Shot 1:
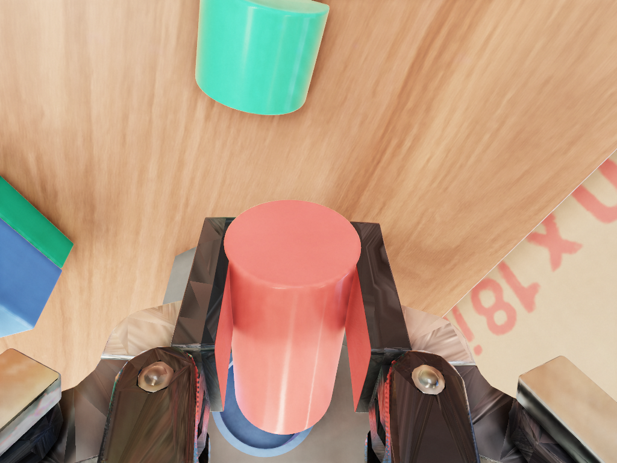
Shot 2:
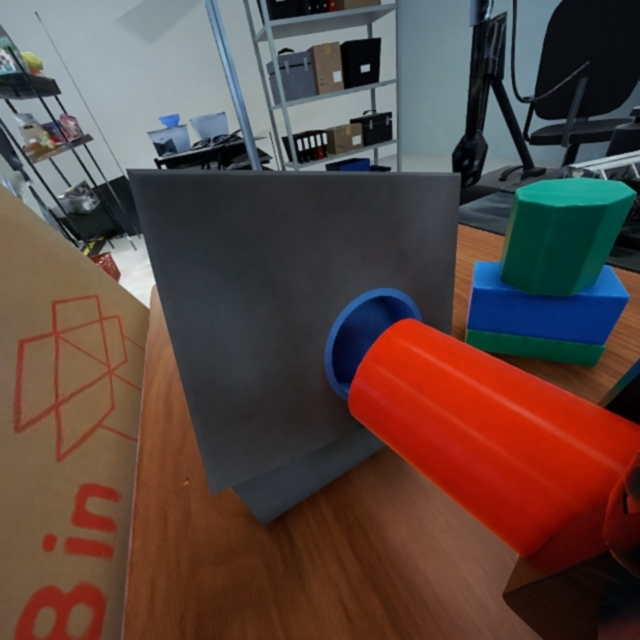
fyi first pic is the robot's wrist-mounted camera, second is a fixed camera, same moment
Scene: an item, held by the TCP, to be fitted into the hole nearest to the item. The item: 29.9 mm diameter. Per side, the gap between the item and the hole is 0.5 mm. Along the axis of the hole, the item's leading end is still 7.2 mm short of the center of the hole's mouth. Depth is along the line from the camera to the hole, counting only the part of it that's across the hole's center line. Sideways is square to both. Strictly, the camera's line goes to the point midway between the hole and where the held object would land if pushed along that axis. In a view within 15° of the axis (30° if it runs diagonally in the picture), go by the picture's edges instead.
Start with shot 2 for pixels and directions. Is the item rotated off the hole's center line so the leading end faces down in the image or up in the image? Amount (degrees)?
up, 3 degrees
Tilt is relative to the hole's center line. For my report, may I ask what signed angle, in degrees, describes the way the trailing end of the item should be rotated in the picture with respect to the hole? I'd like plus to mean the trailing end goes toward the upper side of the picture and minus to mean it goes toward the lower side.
+3°
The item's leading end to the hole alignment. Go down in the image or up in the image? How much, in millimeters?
up, 4.0 mm
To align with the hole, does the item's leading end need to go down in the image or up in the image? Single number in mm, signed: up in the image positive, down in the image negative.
4.0
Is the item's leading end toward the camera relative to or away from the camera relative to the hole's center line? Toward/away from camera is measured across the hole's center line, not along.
toward
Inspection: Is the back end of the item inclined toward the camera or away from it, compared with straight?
The back end is inclined 22° away from the camera.
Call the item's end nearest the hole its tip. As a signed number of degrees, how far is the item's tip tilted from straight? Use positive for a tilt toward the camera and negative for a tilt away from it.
+22°
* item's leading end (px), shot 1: (284, 386)
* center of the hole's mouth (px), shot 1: (266, 394)
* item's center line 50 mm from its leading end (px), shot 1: (291, 272)
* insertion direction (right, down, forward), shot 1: [-0.26, 0.50, 0.82]
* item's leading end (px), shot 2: (385, 368)
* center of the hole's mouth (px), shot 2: (378, 348)
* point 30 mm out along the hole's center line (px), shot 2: (474, 397)
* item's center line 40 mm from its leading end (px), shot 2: (569, 485)
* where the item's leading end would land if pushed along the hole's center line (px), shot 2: (368, 359)
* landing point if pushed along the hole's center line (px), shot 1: (279, 391)
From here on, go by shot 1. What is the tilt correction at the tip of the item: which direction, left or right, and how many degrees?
Left, 10°
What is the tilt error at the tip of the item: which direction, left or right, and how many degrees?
Right, 10°
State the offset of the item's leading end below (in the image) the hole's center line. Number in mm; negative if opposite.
-1.2
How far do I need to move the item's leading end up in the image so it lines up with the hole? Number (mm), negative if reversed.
-1.2
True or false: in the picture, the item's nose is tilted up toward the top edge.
False
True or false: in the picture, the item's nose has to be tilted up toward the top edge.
True
